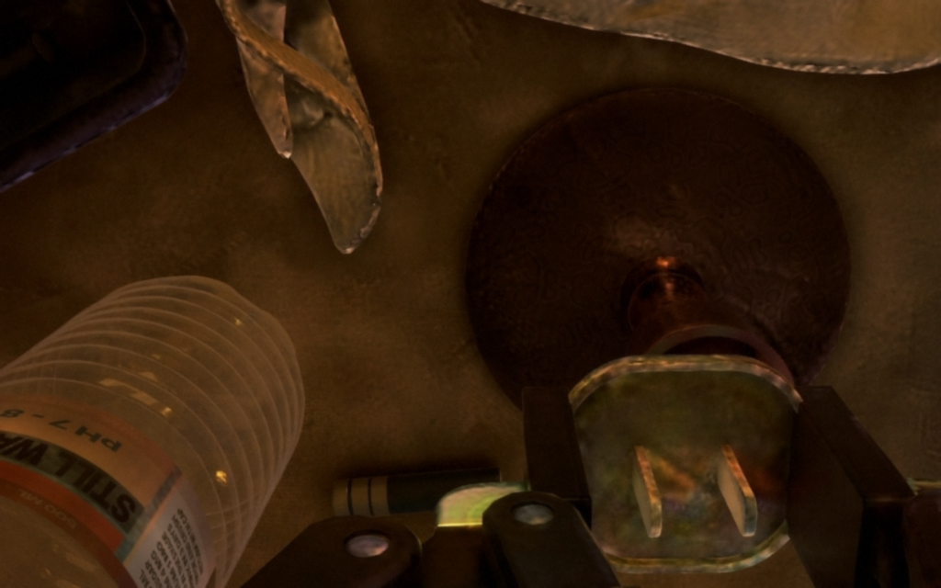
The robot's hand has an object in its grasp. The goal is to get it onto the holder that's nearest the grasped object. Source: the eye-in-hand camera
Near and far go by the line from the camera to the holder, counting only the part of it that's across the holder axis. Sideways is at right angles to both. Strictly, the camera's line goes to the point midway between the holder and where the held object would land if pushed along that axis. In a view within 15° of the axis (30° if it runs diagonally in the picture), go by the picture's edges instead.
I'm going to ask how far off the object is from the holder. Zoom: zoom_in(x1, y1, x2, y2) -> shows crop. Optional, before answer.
zoom_in(410, 118, 880, 588)
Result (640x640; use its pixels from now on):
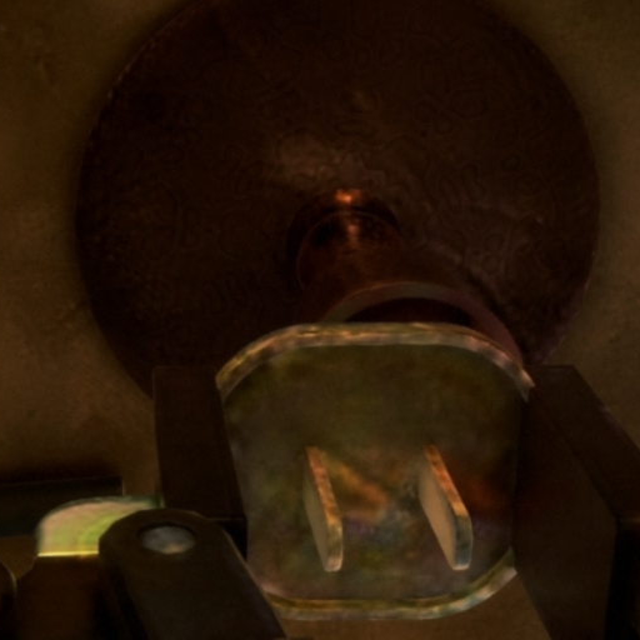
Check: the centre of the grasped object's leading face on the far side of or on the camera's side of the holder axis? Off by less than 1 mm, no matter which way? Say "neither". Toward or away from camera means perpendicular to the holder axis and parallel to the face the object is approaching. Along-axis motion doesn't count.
Camera's side
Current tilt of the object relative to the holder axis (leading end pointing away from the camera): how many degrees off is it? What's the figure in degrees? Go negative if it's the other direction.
-3
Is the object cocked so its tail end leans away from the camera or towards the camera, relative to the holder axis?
Away
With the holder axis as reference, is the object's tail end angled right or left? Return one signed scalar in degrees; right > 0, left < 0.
+1
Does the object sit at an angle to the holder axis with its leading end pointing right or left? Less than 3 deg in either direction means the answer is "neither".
neither
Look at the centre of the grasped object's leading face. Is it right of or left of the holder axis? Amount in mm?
Left, 7.7 mm
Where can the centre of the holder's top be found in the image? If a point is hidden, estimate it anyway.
(408, 394)
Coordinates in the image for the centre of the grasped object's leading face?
(365, 466)
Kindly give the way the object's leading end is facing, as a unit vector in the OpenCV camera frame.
[0.00, -0.30, 0.96]
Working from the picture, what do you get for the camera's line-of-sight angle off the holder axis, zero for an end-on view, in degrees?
22 deg
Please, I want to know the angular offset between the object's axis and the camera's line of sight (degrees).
27 deg
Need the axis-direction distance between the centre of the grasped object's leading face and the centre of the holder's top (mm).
28.0 mm
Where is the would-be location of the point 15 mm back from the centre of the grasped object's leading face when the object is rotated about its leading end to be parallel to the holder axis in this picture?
(385, 526)
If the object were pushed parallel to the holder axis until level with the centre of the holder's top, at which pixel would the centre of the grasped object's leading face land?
(336, 379)
